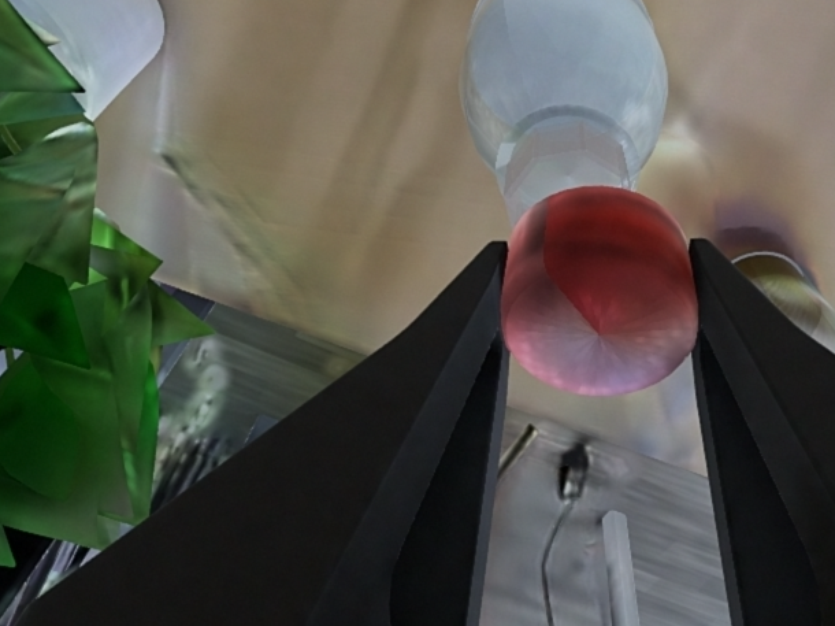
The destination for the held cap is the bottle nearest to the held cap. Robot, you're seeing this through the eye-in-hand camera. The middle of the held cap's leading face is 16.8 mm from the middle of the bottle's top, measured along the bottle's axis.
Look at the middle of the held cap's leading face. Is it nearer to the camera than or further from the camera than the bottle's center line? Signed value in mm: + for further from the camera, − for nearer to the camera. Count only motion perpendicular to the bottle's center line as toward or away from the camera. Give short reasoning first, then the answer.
Leading end at (598, 258), bottle at (569, 207)
Gap along the axis ≈ 16.8 mm
Pushed straight on, it lands at (592, 208)
Its miss has a component of 2.1 px further from the camera
Scale that way ≈ 4.23 px/mm
Offset = 2.1 / 4.23 = 0.5 mm
Answer: +0.5
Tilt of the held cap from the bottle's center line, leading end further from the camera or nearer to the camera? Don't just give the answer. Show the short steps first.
If it were straight, the held cap would be seen about 37° from end-on
It's seen about 43° from end-on
Its rear end leans 43 - 37 = 6° further from the camera, so its leading end points nearer to the camera
Answer: nearer
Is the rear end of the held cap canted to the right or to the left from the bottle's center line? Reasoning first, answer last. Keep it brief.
Leading end at (598, 258)
10 mm back along its center line: (599, 300)
If it were straight, that would be at (602, 295)
The difference has a component of 3.7 px to the left
At about 6.06 px/mm, that's 3.7 / 6.06 = 0.6 mm
Its rear end leans asin(0.6 / 10) = 3° that way, so its leading end points to the right
Answer: left
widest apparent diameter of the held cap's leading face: 180 px
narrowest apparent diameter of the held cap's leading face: 136 px
